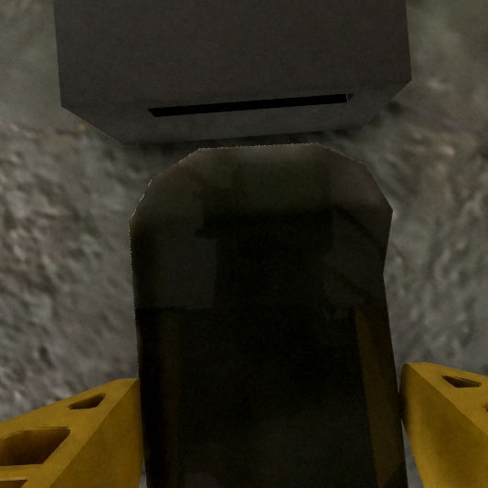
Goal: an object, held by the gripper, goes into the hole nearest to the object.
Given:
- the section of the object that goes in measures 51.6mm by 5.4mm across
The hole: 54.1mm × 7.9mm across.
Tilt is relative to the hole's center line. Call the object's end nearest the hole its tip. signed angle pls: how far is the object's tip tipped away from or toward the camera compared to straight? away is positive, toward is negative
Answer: -2°
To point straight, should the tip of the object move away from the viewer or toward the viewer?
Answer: away
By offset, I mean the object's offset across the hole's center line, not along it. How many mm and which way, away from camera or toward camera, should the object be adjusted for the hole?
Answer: 19.4 mm away from the camera.
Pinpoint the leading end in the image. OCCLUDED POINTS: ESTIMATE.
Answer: (254, 146)
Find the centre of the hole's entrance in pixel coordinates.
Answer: (251, 105)
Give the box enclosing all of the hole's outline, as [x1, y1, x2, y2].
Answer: [146, 92, 355, 117]
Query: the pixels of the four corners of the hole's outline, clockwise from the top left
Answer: (146, 108), (355, 92), (347, 102), (154, 117)
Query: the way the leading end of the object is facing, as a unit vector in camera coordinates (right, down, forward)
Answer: [-0.08, -1.00, -0.02]
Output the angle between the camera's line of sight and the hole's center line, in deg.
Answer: 73°
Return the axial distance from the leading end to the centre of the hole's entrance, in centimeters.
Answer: 1.49 cm
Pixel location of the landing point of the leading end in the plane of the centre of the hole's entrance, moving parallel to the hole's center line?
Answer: (249, 78)
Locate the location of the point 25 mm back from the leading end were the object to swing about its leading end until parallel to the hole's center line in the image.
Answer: (262, 259)
